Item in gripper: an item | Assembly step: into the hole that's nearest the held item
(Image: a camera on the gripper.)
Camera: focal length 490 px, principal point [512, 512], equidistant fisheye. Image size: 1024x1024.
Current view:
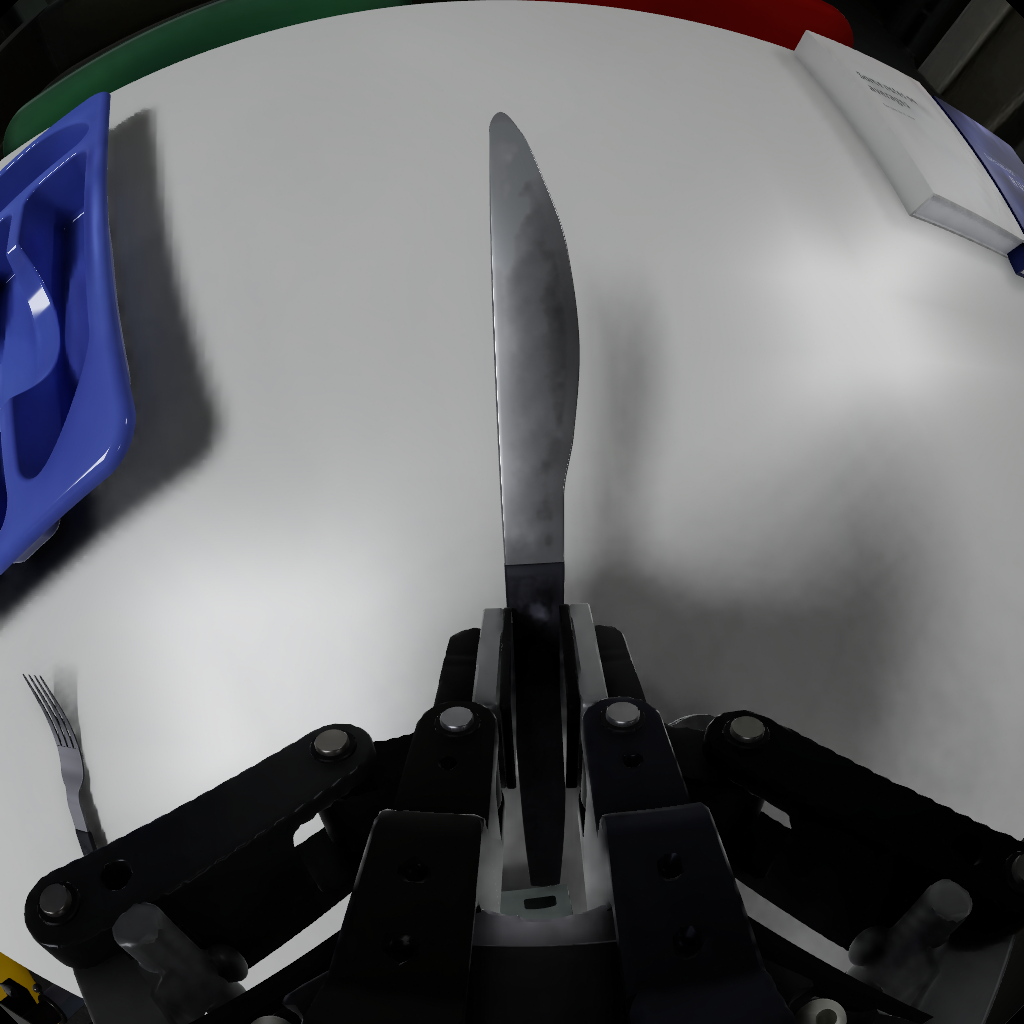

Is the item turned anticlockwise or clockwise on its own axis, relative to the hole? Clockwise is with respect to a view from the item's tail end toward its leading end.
Clockwise
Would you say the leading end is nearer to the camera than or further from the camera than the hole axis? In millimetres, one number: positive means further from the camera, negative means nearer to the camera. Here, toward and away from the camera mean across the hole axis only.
-4.1
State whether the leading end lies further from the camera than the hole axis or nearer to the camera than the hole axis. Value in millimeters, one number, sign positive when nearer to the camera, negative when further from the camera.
4.1
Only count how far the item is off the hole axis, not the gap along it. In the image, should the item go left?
Yes
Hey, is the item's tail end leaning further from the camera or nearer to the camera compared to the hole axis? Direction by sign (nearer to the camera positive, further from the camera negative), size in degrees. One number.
-9
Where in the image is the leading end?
[545, 884]
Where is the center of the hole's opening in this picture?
[540, 903]
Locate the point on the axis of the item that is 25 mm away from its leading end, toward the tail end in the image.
[544, 838]
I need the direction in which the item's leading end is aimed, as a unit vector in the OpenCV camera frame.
[0.05, 0.98, 0.18]
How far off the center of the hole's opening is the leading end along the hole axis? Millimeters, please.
25.5 mm
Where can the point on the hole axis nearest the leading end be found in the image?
[538, 874]
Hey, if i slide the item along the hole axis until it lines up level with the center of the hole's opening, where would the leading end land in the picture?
[546, 911]
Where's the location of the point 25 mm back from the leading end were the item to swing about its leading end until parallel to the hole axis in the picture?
[544, 848]
